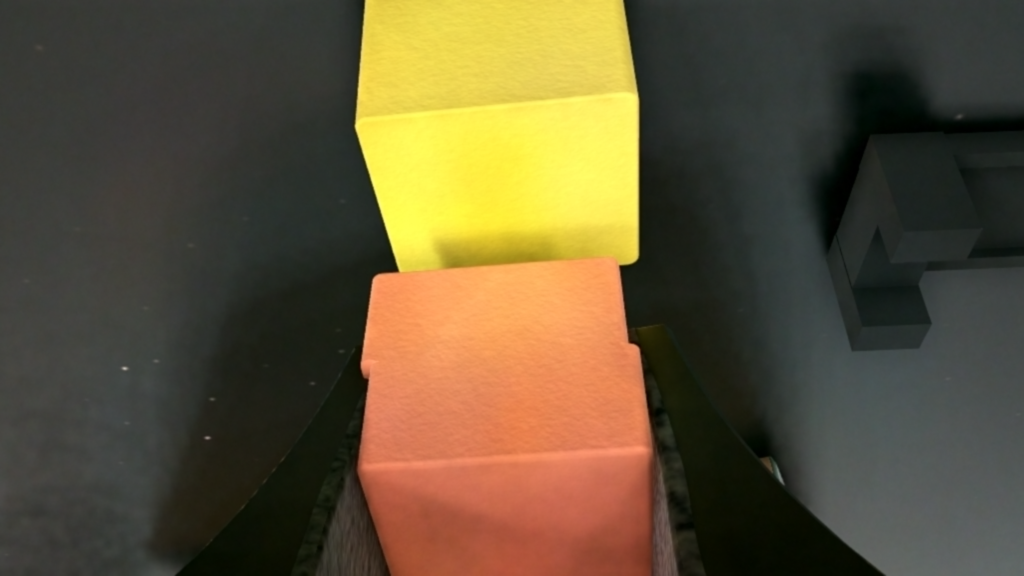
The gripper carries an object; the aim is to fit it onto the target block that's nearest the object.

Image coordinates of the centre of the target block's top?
[508, 199]

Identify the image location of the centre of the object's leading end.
[506, 352]

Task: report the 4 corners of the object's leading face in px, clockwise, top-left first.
[371, 272], [617, 253], [624, 422], [413, 436]

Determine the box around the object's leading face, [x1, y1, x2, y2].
[371, 253, 624, 436]

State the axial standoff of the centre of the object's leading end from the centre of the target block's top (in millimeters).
11.7

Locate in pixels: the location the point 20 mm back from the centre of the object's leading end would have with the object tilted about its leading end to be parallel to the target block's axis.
[511, 478]

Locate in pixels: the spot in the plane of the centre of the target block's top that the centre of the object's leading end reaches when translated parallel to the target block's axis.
[504, 288]

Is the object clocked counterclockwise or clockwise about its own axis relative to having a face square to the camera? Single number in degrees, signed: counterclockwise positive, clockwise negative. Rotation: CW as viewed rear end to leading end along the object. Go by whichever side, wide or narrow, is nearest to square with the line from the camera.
6

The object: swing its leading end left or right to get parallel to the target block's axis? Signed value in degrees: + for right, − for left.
-2

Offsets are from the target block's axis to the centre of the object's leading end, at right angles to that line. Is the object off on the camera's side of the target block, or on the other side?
the other side

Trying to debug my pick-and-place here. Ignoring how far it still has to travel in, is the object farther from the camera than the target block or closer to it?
Farther

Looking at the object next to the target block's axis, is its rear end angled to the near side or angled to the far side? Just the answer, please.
near side
